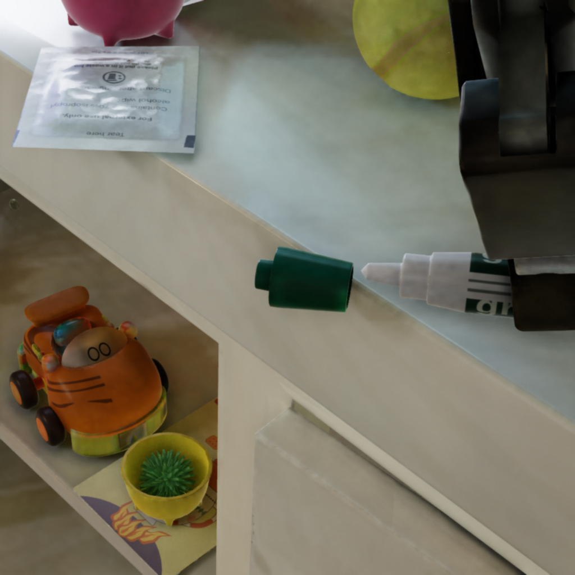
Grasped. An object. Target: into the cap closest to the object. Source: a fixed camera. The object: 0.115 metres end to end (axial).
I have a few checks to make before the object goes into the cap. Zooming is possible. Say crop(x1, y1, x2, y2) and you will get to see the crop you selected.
crop(310, 180, 480, 350)
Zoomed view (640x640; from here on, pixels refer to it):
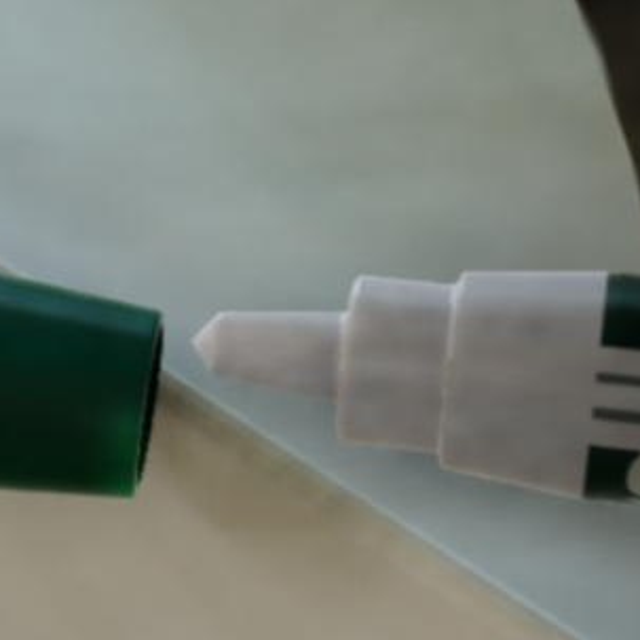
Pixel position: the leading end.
[191, 340]
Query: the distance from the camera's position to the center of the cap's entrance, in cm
33.4 cm
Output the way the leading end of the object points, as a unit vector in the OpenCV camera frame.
[-0.98, -0.11, 0.15]
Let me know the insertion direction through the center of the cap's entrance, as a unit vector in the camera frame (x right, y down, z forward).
[-0.98, -0.15, 0.12]
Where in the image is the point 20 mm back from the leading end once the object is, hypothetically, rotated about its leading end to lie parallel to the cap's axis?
[448, 380]
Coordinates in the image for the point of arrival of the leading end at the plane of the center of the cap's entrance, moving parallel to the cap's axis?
[153, 335]
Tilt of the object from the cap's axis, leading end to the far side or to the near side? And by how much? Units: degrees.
far side, 2°
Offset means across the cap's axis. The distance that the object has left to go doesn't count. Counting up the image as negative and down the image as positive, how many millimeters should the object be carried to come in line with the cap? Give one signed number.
+5.5 mm
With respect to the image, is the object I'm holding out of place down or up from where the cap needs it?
up
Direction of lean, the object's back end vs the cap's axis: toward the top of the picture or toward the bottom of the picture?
up
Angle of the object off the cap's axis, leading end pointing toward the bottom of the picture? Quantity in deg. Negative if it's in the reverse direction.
2
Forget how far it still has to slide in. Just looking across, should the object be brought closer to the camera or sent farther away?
farther away
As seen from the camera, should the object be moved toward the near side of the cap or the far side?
far
